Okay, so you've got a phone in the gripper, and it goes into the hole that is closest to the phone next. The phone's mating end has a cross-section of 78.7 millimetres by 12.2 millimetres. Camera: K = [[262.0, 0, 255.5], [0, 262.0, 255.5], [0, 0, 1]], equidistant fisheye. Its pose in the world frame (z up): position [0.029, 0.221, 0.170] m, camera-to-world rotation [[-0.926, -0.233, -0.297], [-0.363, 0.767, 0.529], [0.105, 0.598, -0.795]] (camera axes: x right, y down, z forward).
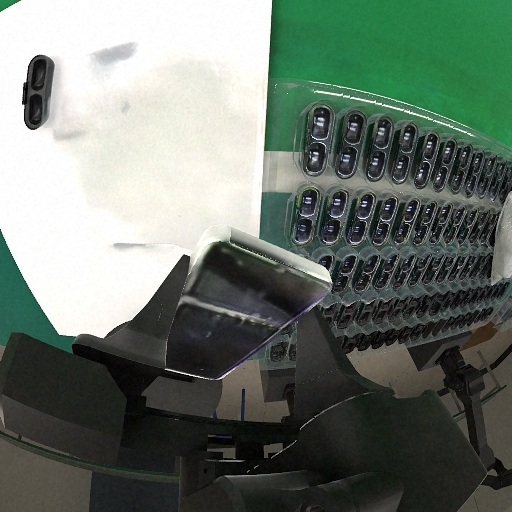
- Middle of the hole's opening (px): [160, 370]
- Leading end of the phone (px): [181, 368]
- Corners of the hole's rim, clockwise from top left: [125, 356], [195, 372], [195, 383], [123, 367]
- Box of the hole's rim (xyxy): [123, 356, 195, 383]
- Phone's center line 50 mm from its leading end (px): [198, 348]
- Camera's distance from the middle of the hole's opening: 29.5 cm
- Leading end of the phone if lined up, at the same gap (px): [166, 355]
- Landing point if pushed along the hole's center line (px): [173, 382]
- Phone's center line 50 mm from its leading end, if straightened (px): [195, 341]
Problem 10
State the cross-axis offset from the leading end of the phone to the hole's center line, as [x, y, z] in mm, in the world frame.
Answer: [15.8, -1.3, -10.5]
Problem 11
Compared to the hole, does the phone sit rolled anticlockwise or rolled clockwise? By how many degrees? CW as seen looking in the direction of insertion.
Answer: 0°
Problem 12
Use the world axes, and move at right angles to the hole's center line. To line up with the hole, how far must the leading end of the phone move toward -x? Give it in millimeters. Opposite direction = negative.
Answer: -16
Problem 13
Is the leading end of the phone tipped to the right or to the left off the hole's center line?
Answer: Left
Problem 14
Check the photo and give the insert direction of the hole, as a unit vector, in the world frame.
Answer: [0.09, 1.00, 0.00]
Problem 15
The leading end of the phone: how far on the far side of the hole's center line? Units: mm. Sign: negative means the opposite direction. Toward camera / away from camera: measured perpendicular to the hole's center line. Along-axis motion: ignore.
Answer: -6
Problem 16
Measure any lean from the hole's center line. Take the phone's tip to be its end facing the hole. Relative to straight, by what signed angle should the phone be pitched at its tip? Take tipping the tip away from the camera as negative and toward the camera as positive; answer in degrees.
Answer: +6°
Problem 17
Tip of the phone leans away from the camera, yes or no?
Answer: Yes
